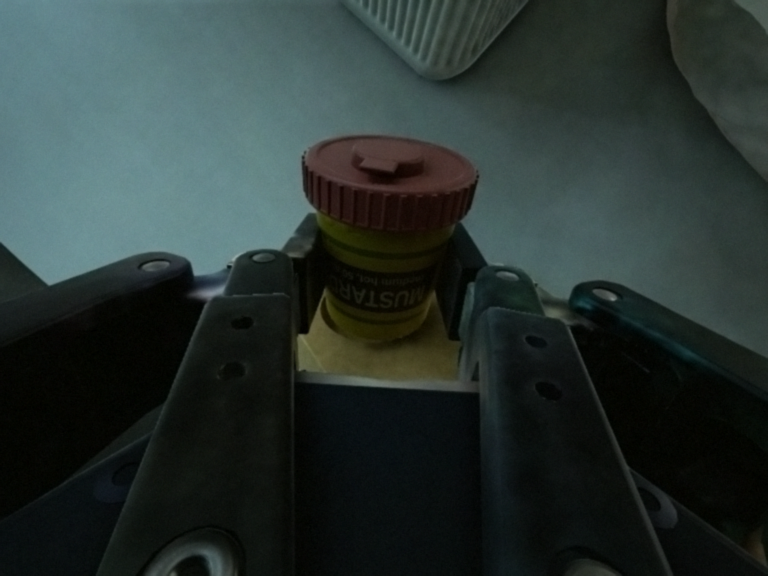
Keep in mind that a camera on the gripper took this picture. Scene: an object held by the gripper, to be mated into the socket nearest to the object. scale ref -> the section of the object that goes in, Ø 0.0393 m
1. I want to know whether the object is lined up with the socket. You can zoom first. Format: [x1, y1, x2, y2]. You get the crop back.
[110, 50, 510, 450]
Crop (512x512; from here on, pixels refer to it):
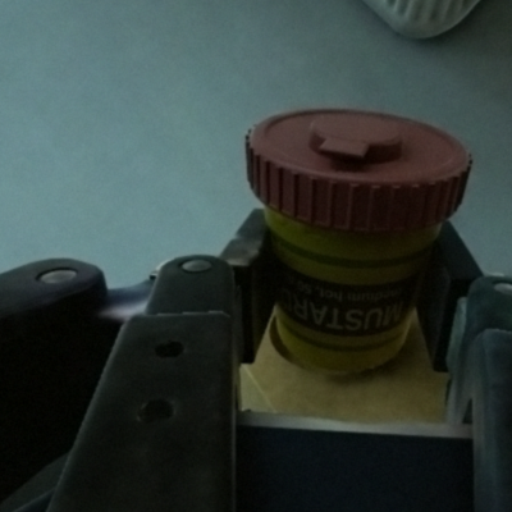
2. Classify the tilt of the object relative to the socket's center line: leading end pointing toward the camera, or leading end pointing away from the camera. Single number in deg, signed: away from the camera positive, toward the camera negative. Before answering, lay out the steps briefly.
Leading end at (342, 326)
50 mm back along its center line: (358, 158)
If it were straight, that would be at (354, 153)
The difference has a component of 3.5 px toward the camera
At about 1.29 px/mm, that's 3.5 / 1.29 = 2.7 mm
Its tail end leans asin(2.7 / 50) = 3° that way, so its leading end points away from the camera
Answer: 3
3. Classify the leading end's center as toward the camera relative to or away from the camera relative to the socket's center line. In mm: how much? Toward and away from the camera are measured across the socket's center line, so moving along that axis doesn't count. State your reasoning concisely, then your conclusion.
Leading end at (342, 326), socket at (335, 328)
Gap along the axis ≈ 6.3 mm
Pushed straight in, it lands at (340, 342)
Its miss has a component of 13.2 px toward the camera
Scale that way ≈ 2.05 px/mm
Offset = 13.2 / 2.05 = 6.4 mm
Answer: toward, 6.4 mm
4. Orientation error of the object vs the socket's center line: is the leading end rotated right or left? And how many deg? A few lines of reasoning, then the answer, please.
Leading end at (342, 326)
50 mm back along its center line: (358, 158)
If it were straight, that would be at (354, 153)
The difference has a component of 4.7 px right
At about 4.43 px/mm, that's 4.7 / 4.43 = 1.1 mm
Its tail end leans asin(1.1 / 50) = 1° that way, so its leading end points left
Answer: left, 1°
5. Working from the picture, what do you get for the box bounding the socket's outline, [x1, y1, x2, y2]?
[269, 292, 399, 374]
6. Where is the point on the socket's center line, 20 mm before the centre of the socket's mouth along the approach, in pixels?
(338, 274)
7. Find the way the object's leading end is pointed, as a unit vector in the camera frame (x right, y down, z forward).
[-0.09, 0.78, 0.62]
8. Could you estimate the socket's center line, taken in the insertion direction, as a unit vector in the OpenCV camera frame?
[-0.07, 0.82, 0.58]
